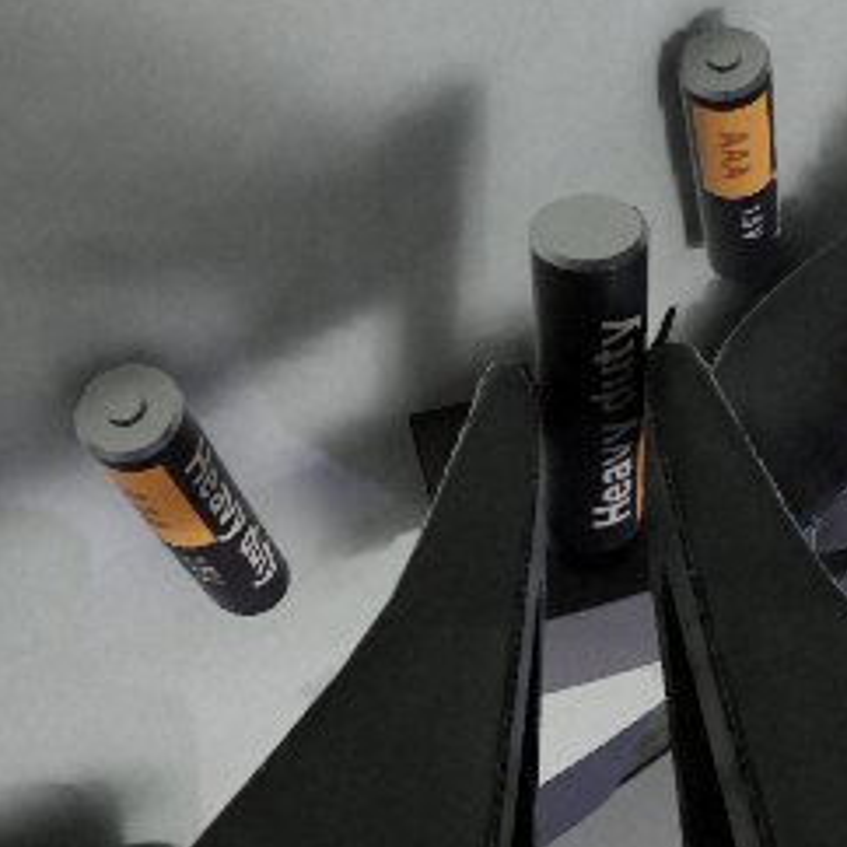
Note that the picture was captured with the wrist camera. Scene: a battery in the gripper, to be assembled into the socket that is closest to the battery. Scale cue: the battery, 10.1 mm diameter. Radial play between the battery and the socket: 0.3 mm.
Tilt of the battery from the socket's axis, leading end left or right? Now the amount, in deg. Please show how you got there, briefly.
Leading end at [593, 523]
30 mm back along its center line: [590, 342]
If it were straight, that would be at [595, 396]
The difference has a component of 5.7 px left
At about 11.35 px/mm, that's 5.7 / 11.35 = 0.5 mm
Its back end leans asin(0.5 / 30) = 1° that way, so its leading end points right
So: Right, 1°
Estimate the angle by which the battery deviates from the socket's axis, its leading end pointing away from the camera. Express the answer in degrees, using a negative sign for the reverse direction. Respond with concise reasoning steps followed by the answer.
If it were straight, the battery would be seen about 22° from end-on
It's seen about 34° from end-on
Its back end leans 34 - 22 = 12° away from the camera, so its leading end points towards the camera
So: -12
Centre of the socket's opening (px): [593, 529]
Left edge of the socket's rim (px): [543, 529]
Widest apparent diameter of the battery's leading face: 91 px
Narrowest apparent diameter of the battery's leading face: 70 px
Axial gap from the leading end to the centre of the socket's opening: 1.3 mm
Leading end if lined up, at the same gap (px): [593, 525]
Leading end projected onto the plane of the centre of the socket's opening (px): [593, 527]
